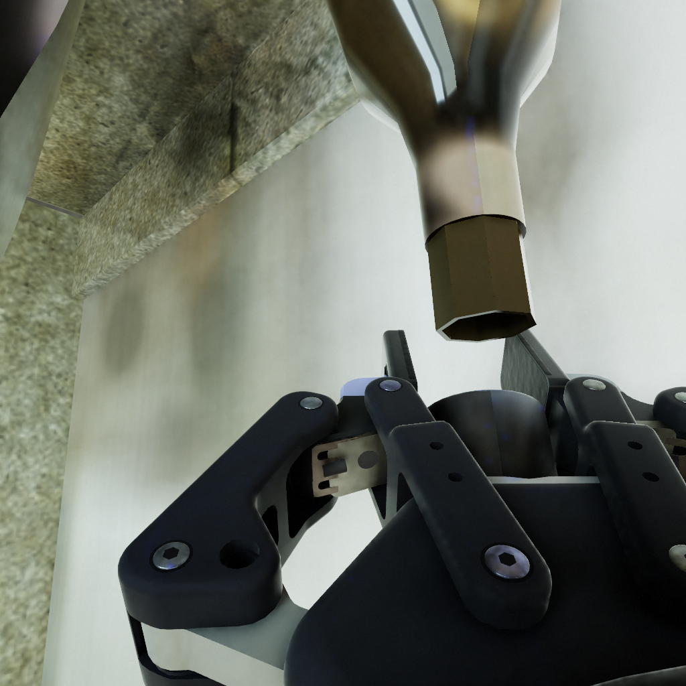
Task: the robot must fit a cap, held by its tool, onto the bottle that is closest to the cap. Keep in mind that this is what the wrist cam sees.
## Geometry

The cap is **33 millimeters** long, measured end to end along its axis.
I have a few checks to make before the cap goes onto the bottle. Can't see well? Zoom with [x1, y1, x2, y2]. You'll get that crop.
[300, 260, 590, 550]
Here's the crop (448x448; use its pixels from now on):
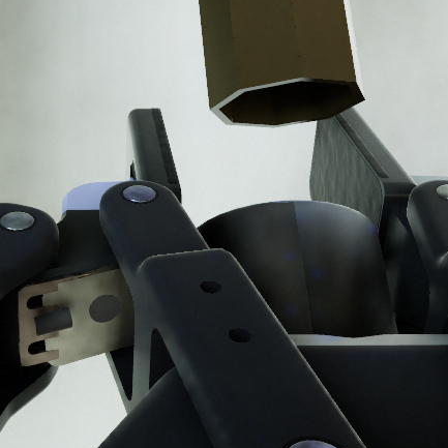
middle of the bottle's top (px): (287, 105)
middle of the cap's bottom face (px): (278, 236)
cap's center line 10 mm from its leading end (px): (285, 295)
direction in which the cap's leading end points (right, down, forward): [0.01, -0.86, 0.51]
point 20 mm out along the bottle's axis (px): (302, 222)
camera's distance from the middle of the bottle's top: 14.4 cm
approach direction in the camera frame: [-0.04, -0.95, 0.30]
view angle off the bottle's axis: 72 deg
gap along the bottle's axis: 21.2 mm
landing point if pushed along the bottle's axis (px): (263, 114)
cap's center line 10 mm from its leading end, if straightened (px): (285, 298)
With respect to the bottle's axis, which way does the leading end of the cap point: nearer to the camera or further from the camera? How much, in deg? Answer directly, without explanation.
further, 13 deg
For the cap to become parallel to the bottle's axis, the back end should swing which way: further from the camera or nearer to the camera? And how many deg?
further, 13 deg
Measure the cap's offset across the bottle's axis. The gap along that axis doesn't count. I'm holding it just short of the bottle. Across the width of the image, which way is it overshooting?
To the left.
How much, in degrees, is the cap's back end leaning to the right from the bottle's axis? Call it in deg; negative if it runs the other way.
1
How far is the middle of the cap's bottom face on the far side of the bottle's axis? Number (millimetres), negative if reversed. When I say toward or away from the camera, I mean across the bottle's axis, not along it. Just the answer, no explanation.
3.8
